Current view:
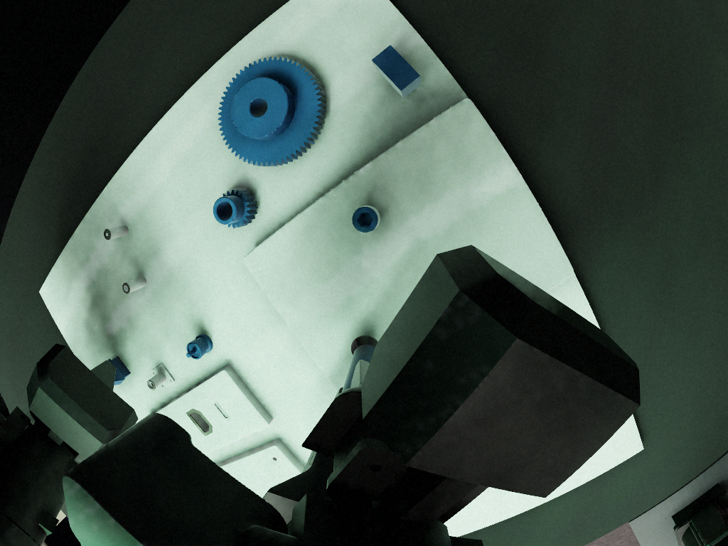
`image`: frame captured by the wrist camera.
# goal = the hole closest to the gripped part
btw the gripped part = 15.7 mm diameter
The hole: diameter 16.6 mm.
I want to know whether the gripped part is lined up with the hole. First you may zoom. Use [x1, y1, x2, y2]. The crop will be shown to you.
[330, 310, 430, 410]
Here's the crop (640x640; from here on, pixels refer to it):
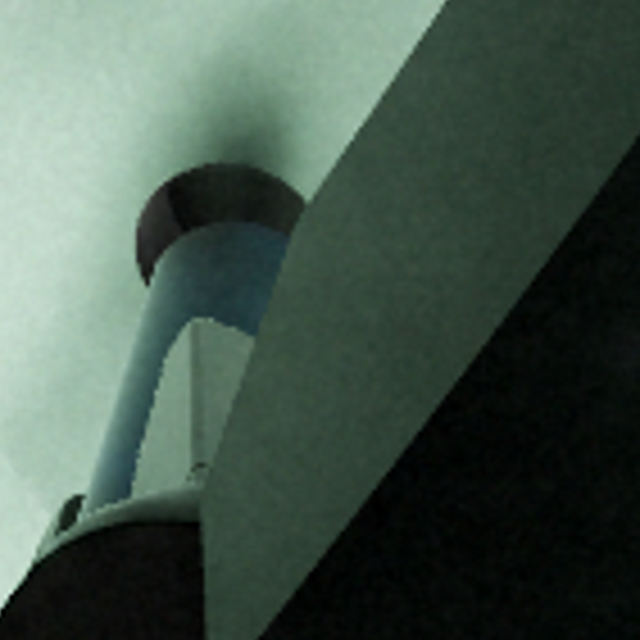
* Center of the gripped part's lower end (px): (240,298)
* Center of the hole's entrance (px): (230,252)
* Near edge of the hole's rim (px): (261,170)
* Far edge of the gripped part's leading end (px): (212,370)
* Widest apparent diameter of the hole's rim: 194 px
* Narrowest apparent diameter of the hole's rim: 169 px
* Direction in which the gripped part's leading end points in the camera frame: [0.12, -0.29, 0.95]
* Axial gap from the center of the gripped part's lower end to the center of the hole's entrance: 2.3 mm
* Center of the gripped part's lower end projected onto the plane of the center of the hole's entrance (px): (244,286)
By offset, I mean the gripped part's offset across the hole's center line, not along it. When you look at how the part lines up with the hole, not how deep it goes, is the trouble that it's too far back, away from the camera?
Yes
